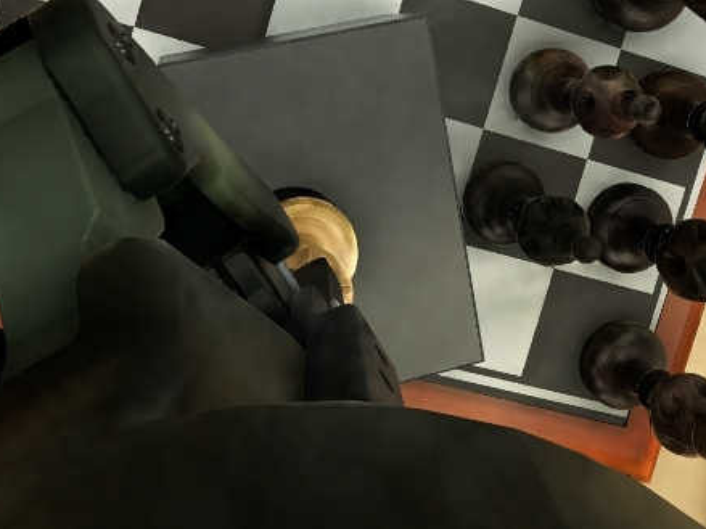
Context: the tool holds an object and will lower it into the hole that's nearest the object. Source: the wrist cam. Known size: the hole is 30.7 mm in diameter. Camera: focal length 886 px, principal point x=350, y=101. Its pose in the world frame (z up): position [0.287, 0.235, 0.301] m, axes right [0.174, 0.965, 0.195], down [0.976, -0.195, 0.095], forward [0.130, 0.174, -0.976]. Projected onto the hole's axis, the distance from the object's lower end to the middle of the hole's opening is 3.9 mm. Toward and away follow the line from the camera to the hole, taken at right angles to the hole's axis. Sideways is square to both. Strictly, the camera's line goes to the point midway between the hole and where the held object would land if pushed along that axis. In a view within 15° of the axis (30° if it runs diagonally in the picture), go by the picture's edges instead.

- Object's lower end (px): x=303, y=248
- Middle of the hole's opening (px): x=292, y=242
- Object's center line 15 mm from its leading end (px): x=303, y=261
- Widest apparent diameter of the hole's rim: 114 px
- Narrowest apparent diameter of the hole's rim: 108 px
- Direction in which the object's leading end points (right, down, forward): [-0.05, -0.06, 1.00]
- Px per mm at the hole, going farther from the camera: 3.5
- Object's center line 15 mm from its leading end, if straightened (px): x=312, y=263
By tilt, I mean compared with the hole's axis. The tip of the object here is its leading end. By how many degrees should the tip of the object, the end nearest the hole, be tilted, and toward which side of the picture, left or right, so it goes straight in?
6° to the left
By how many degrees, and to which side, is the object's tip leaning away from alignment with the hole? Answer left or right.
6 degrees, right
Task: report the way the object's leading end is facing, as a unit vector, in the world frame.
[0.06, 0.13, -0.99]
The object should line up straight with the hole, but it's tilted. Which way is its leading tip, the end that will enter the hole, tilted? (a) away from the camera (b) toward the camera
a
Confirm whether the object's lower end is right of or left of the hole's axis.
Right
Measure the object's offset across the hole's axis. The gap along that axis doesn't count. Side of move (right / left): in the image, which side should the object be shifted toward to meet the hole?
Left
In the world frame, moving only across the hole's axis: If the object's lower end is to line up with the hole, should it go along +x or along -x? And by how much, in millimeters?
-x, 1 mm
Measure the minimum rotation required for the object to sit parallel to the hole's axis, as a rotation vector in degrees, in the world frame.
[-8, 4, 0]
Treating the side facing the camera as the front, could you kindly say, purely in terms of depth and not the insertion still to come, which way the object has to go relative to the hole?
Toward the front
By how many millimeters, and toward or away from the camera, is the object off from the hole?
2 mm away from the camera.
